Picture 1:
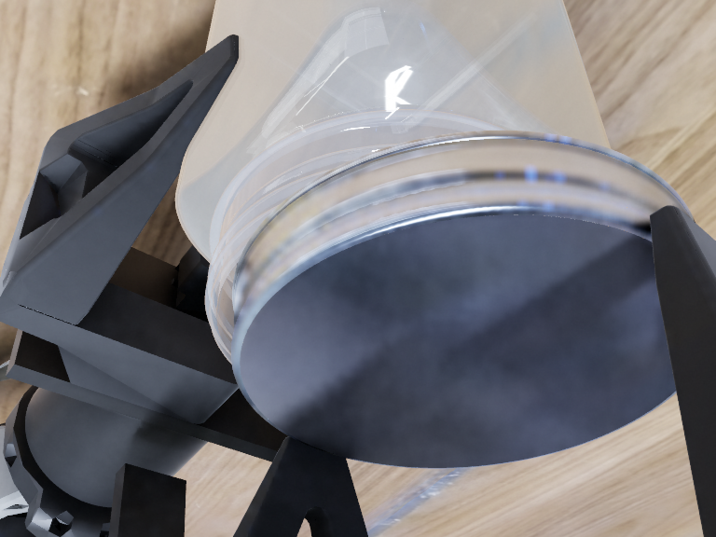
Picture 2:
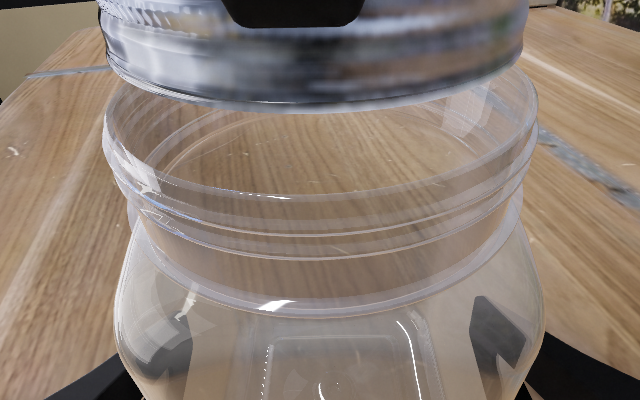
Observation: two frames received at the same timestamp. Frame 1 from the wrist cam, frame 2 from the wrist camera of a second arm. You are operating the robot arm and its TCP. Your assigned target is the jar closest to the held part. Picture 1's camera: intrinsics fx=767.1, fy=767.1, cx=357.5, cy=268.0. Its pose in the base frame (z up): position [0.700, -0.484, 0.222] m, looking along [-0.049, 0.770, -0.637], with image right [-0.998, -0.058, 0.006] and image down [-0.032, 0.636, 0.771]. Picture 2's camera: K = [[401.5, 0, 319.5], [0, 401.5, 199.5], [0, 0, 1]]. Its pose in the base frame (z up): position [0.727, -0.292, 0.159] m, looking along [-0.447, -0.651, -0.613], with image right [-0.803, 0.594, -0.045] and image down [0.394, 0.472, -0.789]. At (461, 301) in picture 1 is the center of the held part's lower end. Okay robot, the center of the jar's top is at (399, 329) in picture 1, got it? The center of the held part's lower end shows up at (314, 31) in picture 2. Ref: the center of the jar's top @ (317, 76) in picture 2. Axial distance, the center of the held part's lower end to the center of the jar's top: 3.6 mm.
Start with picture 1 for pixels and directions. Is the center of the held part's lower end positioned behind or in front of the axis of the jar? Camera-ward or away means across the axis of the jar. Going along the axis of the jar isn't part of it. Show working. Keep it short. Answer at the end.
Picture 1: leading end at (461, 301), jar at (399, 329)
Picture 2: leading end at (314, 31), jar at (317, 76)
Let g be the gap along the axis, d the offset away from picture 1's camera, and s the offset to the right in picture 1
s ≈ 12.7 mm
In picture 1 it looks -4.7 mm out along the axis: 0.82 g + 0.57 d - 0.03 s = -4.7
In picture 2 it looks 9.7 mm out along the axis: 0.94 g - 0.25 d + 0.25 s = 9.7
Solving: g = 3.6 mm, d = -12.7 mm
Answer: In front

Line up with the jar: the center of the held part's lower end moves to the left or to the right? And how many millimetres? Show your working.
Leading end at (461, 301), jar at (399, 329)
Gap along the axis ≈ 3.6 mm
Pushed straight on, it lands at (459, 286)
Its miss has a component of 63.6 px to the right
Scale that way ≈ 5.01 px/mm
Offset = 63.6 / 5.01 = 12.7 mm
Answer: 12.7 mm left

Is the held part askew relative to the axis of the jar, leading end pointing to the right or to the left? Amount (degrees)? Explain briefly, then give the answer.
Leading end at (461, 301)
10 mm back along its center line: (467, 346)
If it were straight, that would be at (466, 345)
The difference has a component of 1.3 px to the right
At about 5.54 px/mm, that's 1.3 / 5.54 = 0.2 mm
Its rear end leans asin(0.2 / 10) = 1° that way, so its leading end points to the left
Answer: 1° left

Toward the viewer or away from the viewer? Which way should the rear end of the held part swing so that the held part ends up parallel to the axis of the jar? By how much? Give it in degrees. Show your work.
Leading end at (461, 301)
10 mm back along its center line: (467, 346)
If it were straight, that would be at (466, 345)
The difference has a component of 0.5 px away from the viewer
At about 3.05 px/mm, that's 0.5 / 3.05 = 0.2 mm
Its rear end leans asin(0.2 / 10) = 1° that way, so its leading end points toward the viewer
Answer: 1° toward
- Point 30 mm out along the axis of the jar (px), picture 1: (405, 464)
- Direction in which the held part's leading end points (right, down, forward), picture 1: [-0.03, -0.78, 0.63]
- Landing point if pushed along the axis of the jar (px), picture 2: (315, 47)

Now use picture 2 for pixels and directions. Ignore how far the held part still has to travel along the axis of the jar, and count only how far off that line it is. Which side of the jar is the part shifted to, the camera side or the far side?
The far side, 18.0 mm.

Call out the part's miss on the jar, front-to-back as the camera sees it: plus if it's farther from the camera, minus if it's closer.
+18.0 mm
